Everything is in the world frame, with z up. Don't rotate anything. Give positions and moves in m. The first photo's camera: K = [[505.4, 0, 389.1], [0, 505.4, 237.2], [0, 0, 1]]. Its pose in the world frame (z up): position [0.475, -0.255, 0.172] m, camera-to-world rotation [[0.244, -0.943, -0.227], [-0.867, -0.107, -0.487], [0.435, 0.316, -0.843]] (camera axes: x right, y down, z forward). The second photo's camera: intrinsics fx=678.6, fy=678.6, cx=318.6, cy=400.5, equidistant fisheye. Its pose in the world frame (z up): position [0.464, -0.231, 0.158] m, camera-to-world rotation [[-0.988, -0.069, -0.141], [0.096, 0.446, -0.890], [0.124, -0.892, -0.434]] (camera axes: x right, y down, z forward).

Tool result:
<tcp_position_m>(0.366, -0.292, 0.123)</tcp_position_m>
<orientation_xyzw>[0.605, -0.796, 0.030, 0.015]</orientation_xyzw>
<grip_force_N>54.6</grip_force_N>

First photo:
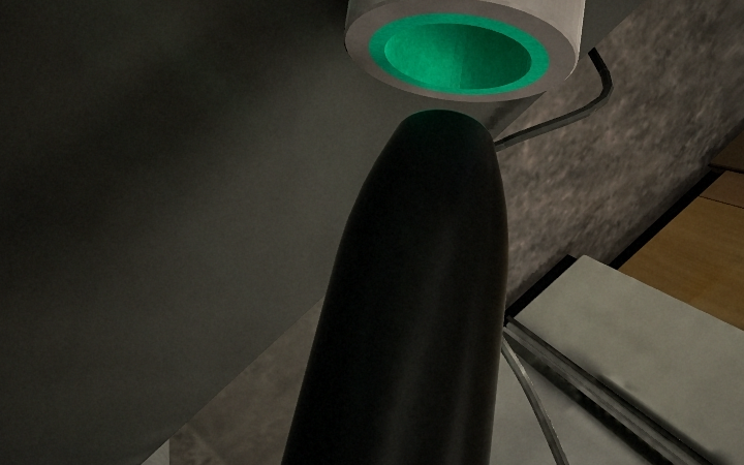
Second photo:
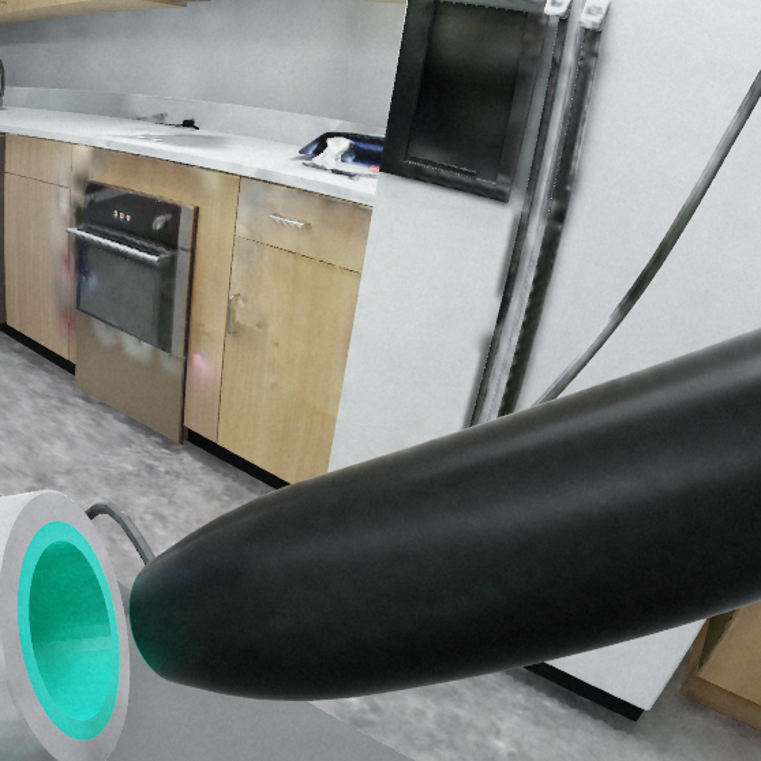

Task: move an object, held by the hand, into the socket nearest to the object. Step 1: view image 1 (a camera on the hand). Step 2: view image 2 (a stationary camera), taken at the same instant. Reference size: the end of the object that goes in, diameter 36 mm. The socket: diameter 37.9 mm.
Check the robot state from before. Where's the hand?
(0.366, -0.292, 0.123)
